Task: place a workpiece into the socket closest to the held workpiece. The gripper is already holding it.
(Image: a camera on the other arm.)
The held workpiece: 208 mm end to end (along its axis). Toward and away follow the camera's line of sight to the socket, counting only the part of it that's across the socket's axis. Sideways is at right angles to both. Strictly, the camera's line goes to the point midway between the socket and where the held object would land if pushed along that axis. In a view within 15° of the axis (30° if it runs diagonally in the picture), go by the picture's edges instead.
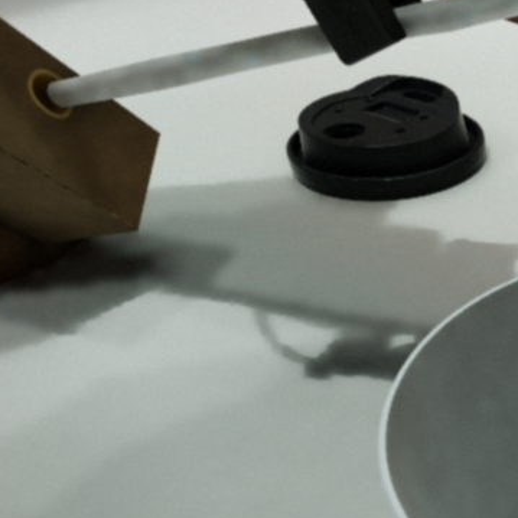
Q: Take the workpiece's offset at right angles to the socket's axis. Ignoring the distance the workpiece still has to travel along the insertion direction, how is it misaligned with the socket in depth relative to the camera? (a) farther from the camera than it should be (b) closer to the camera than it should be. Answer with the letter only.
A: a
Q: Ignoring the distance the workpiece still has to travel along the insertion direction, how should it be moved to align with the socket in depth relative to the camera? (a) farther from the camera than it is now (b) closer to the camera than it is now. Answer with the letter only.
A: b
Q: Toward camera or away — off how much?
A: 2.2 mm away from the camera.
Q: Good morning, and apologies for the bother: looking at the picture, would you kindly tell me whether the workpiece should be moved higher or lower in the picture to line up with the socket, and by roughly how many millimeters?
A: Higher, by 0.6 mm
